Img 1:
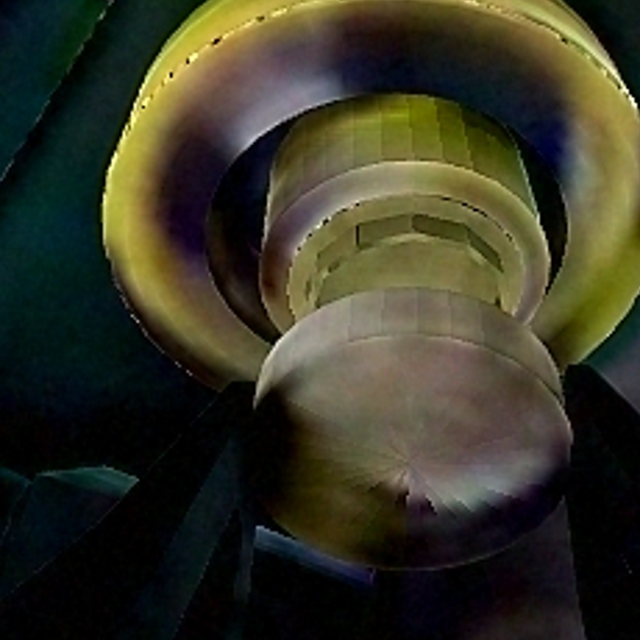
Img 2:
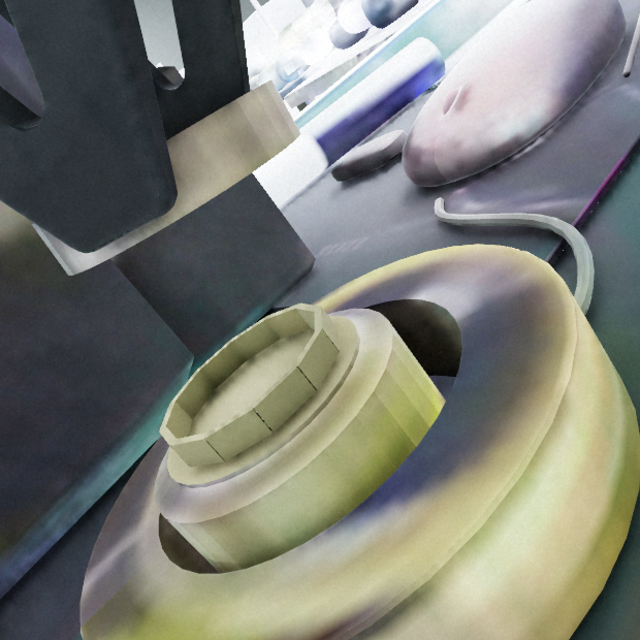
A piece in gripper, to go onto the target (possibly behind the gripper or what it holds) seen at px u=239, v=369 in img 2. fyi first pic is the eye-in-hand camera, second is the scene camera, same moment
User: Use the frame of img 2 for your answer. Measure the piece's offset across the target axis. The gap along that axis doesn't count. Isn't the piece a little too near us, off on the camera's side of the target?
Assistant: Yes
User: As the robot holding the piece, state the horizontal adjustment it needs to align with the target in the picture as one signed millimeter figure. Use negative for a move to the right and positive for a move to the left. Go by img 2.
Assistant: +10.0 mm
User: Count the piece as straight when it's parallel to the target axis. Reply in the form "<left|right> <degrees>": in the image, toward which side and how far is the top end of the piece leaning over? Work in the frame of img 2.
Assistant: right 6
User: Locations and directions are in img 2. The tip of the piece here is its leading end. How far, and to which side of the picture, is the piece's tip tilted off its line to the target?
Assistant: 6° to the left
